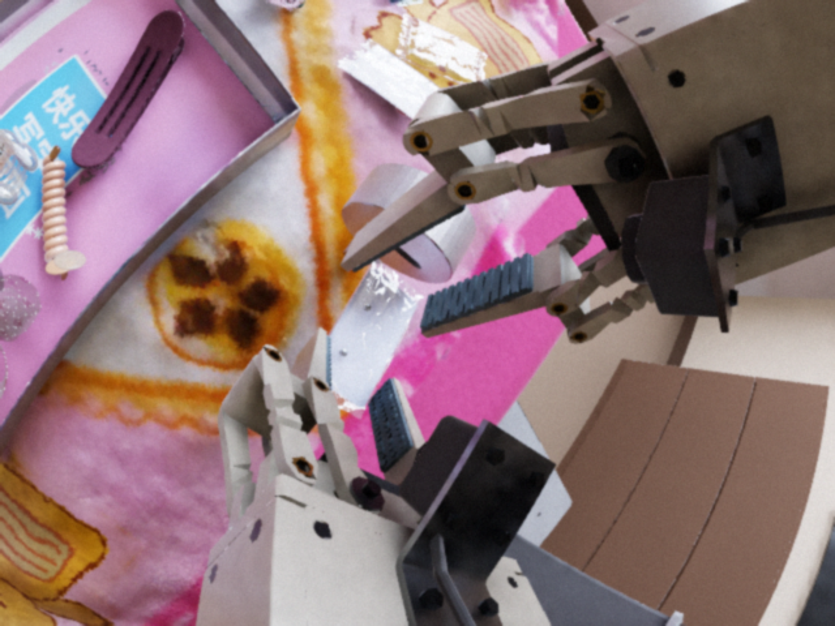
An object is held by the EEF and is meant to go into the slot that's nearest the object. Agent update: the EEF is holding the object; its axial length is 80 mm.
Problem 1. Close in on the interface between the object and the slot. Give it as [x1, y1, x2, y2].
[220, 210, 450, 440]
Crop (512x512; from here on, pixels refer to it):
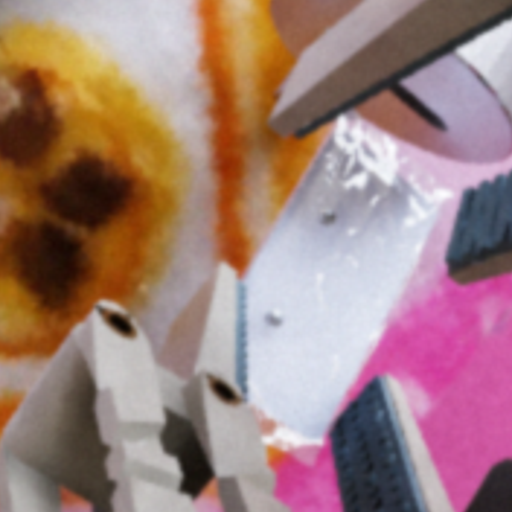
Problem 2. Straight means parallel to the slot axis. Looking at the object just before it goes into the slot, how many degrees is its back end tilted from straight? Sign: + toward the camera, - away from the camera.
+10°
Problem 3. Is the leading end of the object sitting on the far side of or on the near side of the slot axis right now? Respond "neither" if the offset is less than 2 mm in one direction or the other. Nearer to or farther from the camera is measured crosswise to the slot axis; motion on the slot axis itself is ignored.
far side
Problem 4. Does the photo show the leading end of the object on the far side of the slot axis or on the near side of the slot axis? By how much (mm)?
19 mm to the far side
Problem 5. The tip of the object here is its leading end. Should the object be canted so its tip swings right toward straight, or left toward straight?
Right
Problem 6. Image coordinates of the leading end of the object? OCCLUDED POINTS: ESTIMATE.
(402, 149)
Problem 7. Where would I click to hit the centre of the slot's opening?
(387, 81)
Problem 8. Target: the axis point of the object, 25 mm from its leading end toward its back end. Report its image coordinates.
(356, 228)
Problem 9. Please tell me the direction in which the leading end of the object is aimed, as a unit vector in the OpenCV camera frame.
[0.42, -0.81, 0.40]
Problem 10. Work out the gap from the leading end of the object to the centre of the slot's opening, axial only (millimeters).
6
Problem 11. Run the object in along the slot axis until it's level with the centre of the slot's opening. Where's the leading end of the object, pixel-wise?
(413, 130)
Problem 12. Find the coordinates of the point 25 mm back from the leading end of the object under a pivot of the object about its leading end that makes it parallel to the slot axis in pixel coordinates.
(350, 230)
